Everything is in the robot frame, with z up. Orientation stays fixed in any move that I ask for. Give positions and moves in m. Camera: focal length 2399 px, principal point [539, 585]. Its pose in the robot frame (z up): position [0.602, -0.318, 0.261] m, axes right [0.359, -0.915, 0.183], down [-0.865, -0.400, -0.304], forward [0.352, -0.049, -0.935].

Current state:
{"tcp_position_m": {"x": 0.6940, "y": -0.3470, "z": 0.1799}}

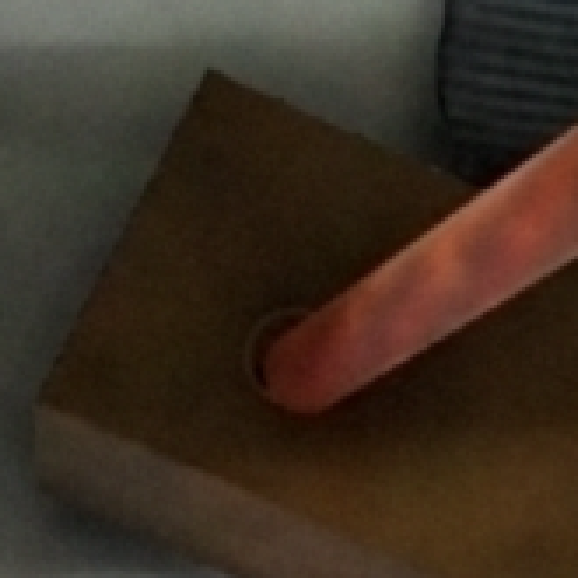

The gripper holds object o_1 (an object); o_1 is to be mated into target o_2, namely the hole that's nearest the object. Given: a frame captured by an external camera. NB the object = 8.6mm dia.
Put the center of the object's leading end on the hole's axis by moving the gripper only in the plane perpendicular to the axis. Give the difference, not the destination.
{"x": 0.0023, "y": 0.0012, "z": 0.0000}
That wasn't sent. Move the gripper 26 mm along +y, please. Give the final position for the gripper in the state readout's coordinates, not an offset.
{"x": 0.6940, "y": -0.3210, "z": 0.1799}
